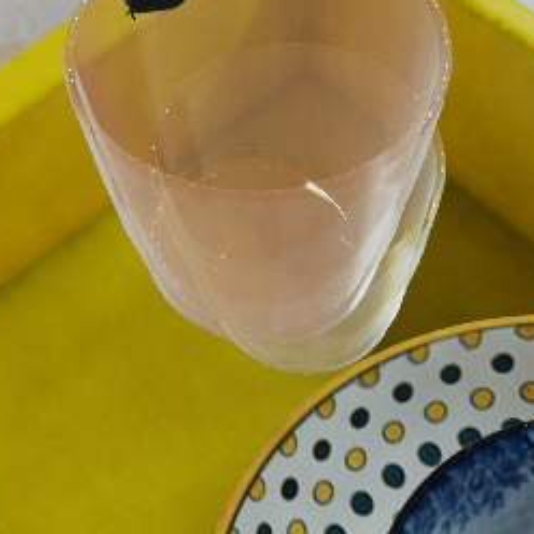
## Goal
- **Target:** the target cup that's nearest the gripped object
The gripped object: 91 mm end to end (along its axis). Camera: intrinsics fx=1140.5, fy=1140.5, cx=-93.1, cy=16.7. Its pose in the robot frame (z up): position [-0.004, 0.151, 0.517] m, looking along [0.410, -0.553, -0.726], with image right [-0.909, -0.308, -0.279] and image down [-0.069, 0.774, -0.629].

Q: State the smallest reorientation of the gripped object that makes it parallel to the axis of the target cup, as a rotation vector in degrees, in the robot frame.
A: [-2, 2, 0]

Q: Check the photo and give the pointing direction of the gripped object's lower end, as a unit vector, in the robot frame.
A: [0.03, 0.04, -1.00]

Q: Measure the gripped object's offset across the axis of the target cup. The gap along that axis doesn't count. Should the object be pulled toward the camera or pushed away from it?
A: pushed

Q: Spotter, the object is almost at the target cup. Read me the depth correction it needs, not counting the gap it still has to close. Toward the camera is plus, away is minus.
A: -31 mm

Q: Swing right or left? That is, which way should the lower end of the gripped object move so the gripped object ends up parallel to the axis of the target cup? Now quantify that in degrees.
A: right, 2 degrees

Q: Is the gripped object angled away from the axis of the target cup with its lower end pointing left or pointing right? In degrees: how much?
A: left, 2 degrees

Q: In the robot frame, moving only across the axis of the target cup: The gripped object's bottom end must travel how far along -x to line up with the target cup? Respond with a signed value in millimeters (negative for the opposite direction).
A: 5

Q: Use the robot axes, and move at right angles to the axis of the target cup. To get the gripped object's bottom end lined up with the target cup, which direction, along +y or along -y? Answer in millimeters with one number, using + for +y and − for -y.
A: -33

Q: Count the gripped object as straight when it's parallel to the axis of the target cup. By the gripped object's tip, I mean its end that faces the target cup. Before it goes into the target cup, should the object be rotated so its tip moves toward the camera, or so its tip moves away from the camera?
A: It should be rotated so its tip moves away from the camera.

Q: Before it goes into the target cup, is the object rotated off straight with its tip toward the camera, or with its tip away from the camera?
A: It's rotated with its tip toward the camera.
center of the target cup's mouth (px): (290, 152)
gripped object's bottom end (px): (257, 244)
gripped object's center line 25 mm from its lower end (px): (254, 196)
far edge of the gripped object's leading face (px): (250, 153)
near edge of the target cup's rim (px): (303, 275)
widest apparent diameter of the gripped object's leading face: 229 px
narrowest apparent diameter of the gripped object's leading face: 192 px
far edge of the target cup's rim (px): (279, 47)
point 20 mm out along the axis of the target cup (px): (288, 115)
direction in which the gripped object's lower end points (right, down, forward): [0.24, 0.65, 0.72]
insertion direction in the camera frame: [0.28, 0.63, 0.73]
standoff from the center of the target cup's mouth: 2 mm
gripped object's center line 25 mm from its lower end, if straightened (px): (251, 199)
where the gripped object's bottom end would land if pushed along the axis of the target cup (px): (257, 248)
